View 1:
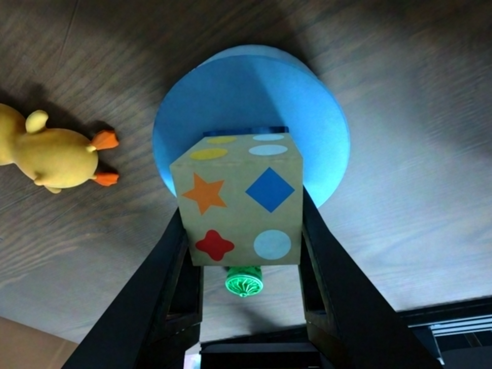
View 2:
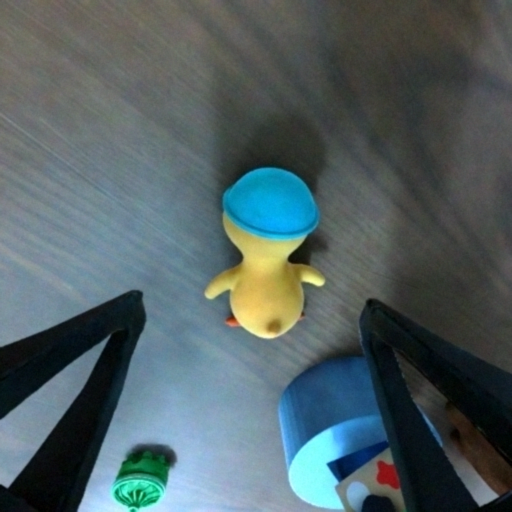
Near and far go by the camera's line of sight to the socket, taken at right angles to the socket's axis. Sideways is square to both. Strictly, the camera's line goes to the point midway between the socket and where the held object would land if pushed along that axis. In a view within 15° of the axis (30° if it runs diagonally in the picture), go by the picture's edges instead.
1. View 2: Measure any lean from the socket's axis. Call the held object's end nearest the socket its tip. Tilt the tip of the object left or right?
Right

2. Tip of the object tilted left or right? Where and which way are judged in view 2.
Left
